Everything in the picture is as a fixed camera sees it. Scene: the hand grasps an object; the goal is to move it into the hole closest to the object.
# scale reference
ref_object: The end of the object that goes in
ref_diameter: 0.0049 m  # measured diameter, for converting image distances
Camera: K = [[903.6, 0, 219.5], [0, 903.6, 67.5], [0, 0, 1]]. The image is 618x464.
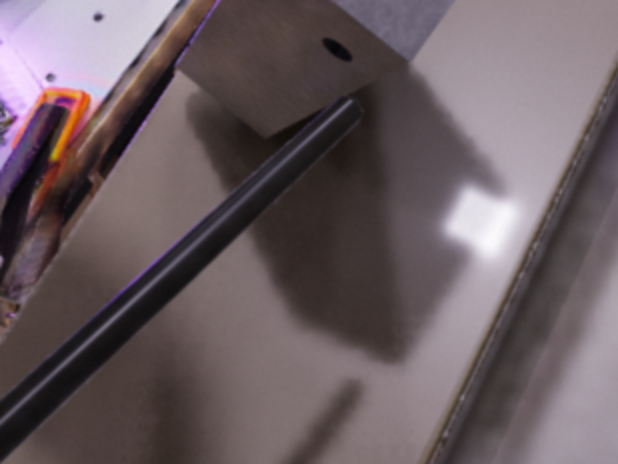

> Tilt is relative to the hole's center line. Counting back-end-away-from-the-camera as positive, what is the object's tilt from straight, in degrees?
-12 degrees
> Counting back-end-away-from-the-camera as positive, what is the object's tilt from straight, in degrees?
-12 degrees
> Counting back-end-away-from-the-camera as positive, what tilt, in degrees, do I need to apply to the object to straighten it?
12 degrees
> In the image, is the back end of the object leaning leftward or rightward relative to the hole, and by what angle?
Leftward, 10°
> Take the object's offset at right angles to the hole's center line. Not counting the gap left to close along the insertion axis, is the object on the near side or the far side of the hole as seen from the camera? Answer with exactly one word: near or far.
near
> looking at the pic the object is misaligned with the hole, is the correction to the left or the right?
to the left
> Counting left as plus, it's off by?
-6.9 mm
